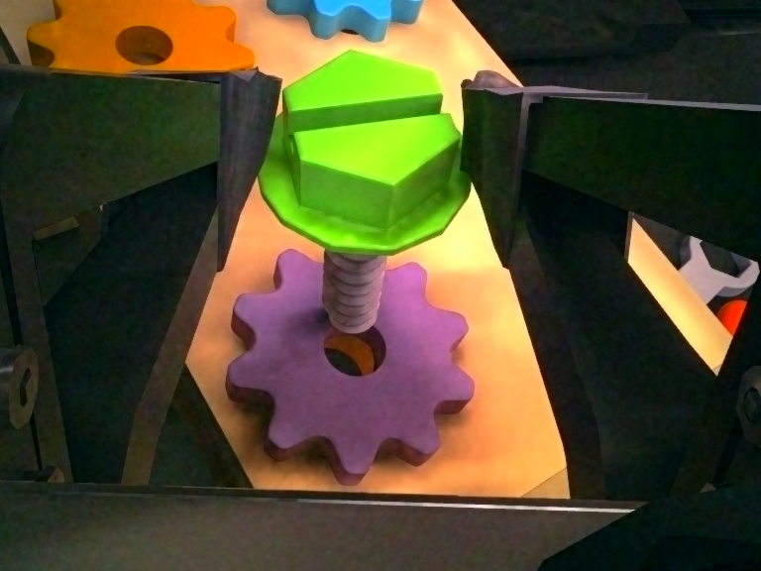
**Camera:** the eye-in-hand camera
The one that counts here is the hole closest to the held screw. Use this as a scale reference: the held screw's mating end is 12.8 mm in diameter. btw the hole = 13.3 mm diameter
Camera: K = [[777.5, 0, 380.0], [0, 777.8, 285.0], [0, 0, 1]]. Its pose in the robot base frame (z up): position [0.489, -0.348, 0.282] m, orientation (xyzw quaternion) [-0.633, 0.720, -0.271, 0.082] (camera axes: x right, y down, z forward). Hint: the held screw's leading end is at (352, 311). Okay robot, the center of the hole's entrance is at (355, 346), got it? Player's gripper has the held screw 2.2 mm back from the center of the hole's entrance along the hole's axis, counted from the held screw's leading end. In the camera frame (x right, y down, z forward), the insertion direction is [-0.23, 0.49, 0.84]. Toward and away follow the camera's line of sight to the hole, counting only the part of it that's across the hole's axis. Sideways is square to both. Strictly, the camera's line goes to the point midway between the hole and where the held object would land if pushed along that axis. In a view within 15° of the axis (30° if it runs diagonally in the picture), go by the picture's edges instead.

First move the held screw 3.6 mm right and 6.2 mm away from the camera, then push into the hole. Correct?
No. That move goes the wrong way. Tilt the held screw's top 8° right, pivoting on its leading end. Move the held screw 3.6 mm right and 6.2 mm towards the camera. Then slide it straight in.
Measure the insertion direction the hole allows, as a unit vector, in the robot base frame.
[0.00, 0.00, -1.00]
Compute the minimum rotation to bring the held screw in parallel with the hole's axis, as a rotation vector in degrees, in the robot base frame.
[8, -2, 0]
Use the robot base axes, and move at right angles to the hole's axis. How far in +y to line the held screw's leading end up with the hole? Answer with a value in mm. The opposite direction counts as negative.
0.2
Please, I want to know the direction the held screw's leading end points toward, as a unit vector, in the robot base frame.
[-0.04, -0.13, -0.99]
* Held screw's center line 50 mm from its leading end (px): (369, 156)
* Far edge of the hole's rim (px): (366, 321)
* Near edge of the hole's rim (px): (343, 373)
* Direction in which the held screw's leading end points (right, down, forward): [-0.09, 0.52, 0.85]
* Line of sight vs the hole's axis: 28°
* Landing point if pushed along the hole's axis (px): (350, 316)
